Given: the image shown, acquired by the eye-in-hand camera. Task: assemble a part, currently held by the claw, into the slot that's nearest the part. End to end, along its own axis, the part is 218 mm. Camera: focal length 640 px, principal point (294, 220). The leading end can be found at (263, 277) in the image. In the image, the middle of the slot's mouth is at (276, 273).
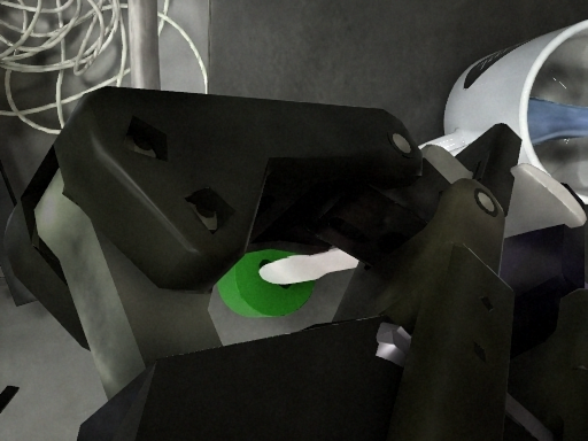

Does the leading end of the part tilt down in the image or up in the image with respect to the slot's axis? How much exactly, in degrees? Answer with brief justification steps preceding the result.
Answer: Leading end at (263, 277)
50 mm back along its center line: (294, 268)
If it were straight, that would be at (293, 269)
The difference has a component of 0.5 px up in the image
At about 2.26 px/mm, that's 0.5 / 2.26 = 0.2 mm
Its back end leans asin(0.2 / 50) = 0° that way
Answer: 0°
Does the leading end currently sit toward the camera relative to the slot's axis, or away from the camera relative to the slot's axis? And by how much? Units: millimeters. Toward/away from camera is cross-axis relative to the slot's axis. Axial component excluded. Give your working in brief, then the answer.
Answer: Leading end at (263, 277), slot at (276, 273)
Gap along the axis ≈ 2.2 mm
Pushed straight in, it lands at (262, 277)
Its miss has a component of 13.9 px toward the camera
Scale that way ≈ 1.84 px/mm
Offset = 13.9 / 1.84 = 7.6 mm
Answer: 7.6 mm toward
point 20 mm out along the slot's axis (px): (287, 270)
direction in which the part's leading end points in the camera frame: [-0.31, 0.16, 0.94]
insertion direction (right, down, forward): [-0.31, 0.16, 0.94]
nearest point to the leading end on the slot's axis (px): (277, 273)
